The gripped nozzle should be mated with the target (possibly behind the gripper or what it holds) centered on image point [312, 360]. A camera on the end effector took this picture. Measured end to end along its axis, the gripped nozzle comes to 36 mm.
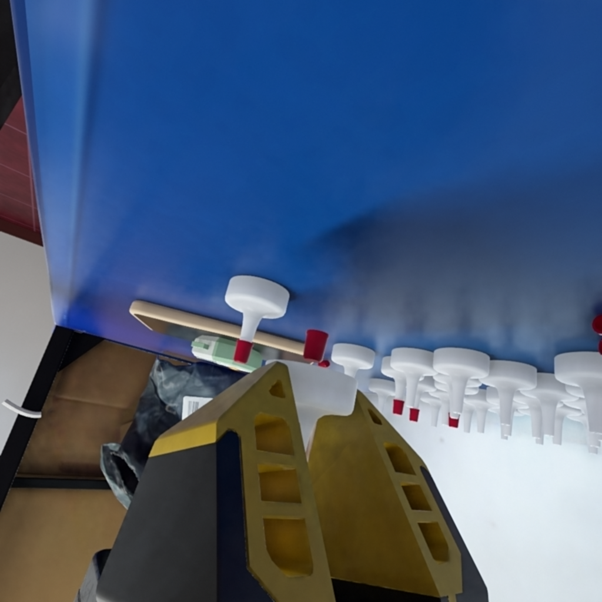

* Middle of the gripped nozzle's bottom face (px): (311,372)
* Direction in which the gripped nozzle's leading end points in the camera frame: [0.22, -0.92, 0.32]
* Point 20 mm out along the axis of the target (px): (300,418)
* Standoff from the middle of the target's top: 4.4 mm
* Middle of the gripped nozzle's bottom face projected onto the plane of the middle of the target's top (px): (314,359)
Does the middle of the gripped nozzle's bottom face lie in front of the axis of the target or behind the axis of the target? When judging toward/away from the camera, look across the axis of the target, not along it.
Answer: In front
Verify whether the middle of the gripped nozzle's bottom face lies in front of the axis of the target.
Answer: Yes
